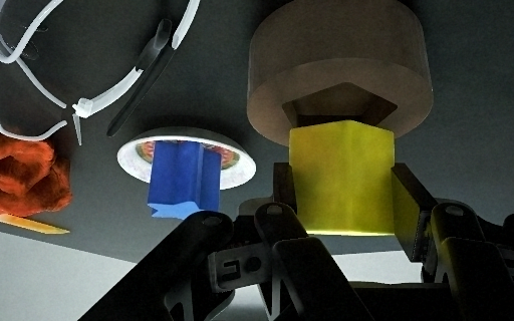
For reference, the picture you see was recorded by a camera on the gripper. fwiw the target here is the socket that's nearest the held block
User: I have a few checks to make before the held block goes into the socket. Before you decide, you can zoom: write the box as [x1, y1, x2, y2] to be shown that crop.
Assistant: [270, 60, 490, 280]
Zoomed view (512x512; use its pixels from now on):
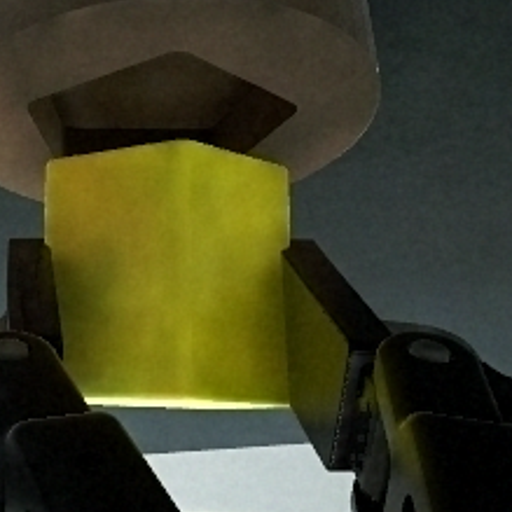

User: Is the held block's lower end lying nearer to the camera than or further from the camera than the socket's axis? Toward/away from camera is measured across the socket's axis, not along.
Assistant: further

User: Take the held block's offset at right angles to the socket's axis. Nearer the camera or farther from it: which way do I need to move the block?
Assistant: Nearer the camera.

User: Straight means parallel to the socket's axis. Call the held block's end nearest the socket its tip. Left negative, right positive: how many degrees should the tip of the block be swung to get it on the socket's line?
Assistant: -3°

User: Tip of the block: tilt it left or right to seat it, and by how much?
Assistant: Left by 3°

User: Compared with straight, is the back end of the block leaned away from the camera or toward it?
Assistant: Away from the camera

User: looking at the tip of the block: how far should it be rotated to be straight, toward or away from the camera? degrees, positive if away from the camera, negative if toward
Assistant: +12°
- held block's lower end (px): x=160, y=173
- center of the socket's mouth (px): x=155, y=128
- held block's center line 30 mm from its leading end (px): x=161, y=346
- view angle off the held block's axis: 75°
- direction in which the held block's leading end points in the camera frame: [0.04, -0.98, 0.20]
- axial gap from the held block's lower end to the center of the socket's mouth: 7.8 mm
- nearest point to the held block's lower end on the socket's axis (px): x=157, y=167
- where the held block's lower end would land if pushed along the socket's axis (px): x=158, y=134
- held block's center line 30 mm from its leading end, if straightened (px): x=169, y=338
